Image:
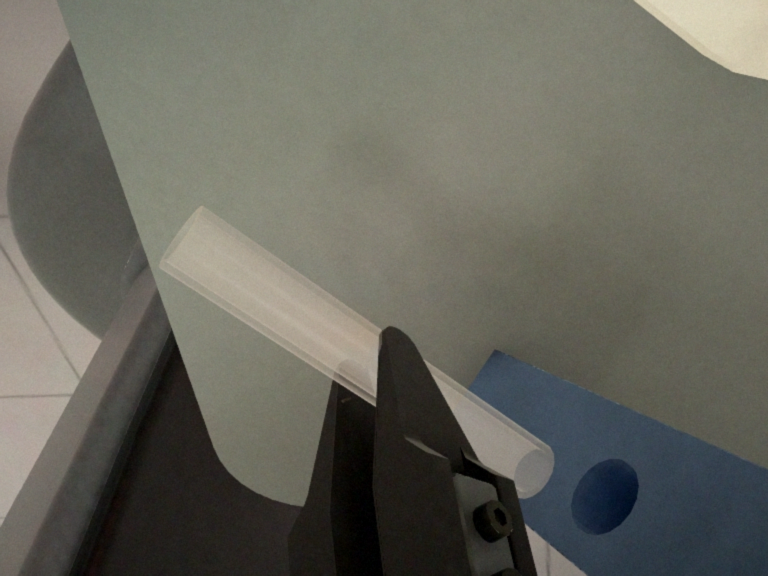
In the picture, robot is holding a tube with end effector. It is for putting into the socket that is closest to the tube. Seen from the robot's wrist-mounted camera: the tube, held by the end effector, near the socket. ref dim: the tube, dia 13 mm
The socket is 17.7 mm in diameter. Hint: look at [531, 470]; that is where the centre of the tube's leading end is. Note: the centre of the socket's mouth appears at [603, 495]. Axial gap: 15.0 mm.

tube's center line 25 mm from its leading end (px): [446, 414]
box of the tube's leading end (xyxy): [508, 443, 554, 498]
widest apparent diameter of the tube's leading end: 61 px
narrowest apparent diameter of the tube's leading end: 38 px
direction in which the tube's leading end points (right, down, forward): [0.76, 0.55, 0.36]
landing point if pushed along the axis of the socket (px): [576, 502]
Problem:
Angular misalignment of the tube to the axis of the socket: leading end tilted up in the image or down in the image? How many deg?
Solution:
1° up
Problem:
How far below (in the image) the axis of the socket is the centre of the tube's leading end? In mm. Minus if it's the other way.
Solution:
4.5
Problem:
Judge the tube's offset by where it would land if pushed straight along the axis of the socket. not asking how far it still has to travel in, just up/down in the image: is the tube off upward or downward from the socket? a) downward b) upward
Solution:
a
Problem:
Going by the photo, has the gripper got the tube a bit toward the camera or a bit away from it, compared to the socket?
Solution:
A bit away from the camera, 5.7 mm.
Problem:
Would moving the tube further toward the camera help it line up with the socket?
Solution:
Yes
